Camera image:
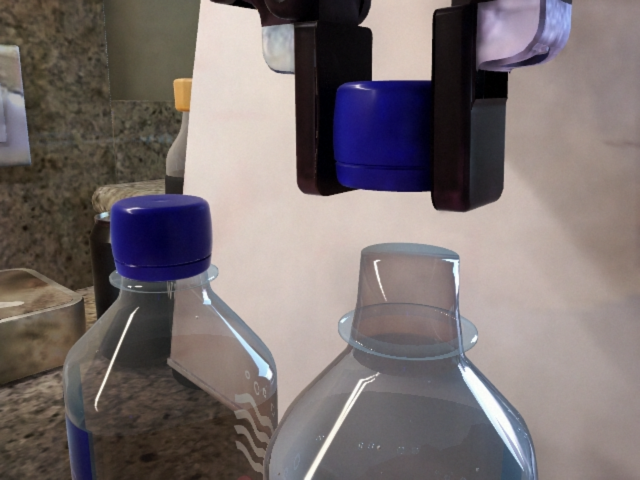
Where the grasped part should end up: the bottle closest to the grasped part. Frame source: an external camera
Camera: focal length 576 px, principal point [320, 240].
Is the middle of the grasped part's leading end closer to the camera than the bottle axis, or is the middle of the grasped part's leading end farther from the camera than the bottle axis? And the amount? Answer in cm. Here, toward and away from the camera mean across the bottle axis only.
closer, 0.21 cm
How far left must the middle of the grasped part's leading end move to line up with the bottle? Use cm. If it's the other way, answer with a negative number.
-0.26
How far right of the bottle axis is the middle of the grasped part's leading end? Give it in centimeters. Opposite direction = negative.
-0.26
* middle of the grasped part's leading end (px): [400, 183]
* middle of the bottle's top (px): [409, 253]
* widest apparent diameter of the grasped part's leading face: 130 px
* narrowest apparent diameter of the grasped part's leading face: 16 px
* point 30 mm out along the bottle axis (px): [415, 122]
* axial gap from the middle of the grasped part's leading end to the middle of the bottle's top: 1.67 cm
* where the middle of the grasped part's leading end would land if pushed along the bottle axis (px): [398, 255]
